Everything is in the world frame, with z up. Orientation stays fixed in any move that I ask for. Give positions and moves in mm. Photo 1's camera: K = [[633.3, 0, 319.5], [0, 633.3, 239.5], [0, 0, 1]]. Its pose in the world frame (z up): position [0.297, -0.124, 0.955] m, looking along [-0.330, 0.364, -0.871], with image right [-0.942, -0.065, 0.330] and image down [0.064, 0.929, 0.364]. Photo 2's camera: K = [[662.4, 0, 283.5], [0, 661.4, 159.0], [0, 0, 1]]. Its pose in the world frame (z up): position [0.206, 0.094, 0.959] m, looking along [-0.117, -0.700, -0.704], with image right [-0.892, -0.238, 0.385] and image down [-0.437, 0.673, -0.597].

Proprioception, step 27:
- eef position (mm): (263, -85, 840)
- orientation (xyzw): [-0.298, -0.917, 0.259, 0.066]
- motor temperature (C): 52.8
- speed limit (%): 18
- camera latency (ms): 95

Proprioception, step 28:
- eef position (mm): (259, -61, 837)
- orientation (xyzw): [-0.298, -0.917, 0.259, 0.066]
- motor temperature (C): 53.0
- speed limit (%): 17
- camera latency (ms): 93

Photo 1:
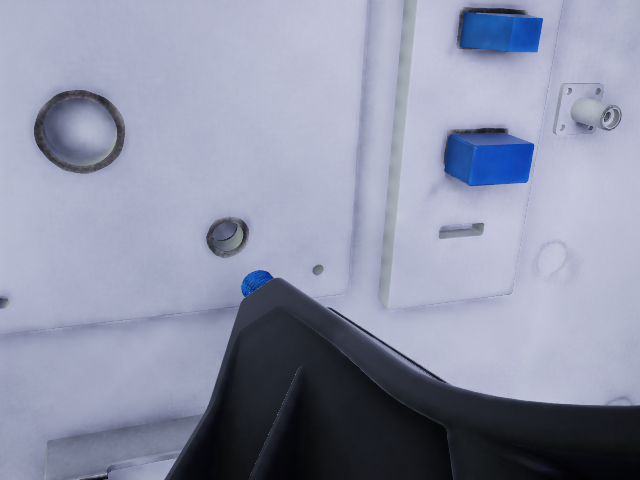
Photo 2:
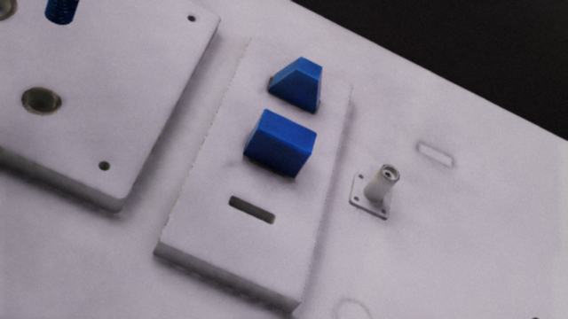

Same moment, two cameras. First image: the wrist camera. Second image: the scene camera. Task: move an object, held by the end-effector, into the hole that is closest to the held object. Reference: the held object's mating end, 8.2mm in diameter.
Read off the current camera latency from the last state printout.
93 ms

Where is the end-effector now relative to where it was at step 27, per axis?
(-4, 24, -3)

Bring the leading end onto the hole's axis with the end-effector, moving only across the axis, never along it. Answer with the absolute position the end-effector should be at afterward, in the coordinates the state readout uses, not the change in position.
(259, -59, 837)

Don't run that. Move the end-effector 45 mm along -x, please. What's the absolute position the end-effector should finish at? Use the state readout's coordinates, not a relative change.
(214, -61, 837)
